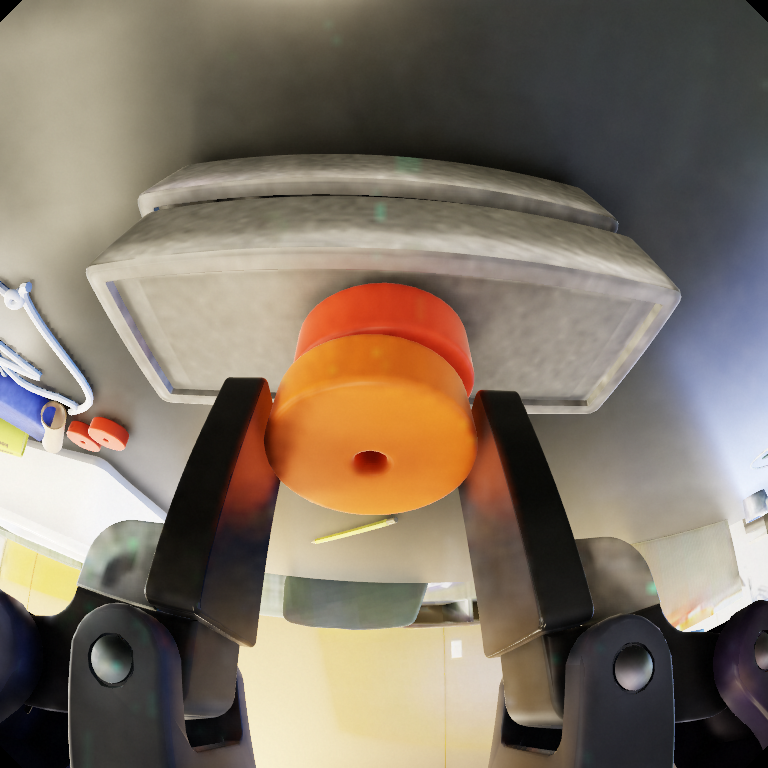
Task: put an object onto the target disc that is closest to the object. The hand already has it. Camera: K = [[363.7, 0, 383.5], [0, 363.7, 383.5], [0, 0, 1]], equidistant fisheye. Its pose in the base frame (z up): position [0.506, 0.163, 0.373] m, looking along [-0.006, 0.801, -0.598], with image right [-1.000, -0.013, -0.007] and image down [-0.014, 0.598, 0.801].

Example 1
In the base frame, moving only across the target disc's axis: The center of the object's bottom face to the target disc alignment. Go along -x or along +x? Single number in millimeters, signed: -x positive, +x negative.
+1.9
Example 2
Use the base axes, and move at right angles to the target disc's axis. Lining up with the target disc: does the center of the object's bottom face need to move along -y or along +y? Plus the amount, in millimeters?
-y, 0.3 mm
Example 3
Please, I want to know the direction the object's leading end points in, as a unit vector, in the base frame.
[0.01, 0.23, -0.97]
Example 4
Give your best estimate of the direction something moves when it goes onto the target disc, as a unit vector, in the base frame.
[0.00, 0.00, -1.00]
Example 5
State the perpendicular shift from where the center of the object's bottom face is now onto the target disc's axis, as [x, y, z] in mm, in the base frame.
[-1.9, -0.3, 0.0]
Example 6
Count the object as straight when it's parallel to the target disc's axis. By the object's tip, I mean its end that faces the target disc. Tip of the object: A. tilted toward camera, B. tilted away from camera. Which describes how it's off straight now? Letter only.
B
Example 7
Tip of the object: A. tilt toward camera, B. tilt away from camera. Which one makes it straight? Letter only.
A
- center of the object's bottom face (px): [371, 412]
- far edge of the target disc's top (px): [380, 438]
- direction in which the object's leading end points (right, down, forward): [-0.01, -0.64, 0.77]
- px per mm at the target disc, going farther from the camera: 3.1
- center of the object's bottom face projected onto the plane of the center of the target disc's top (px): [372, 394]
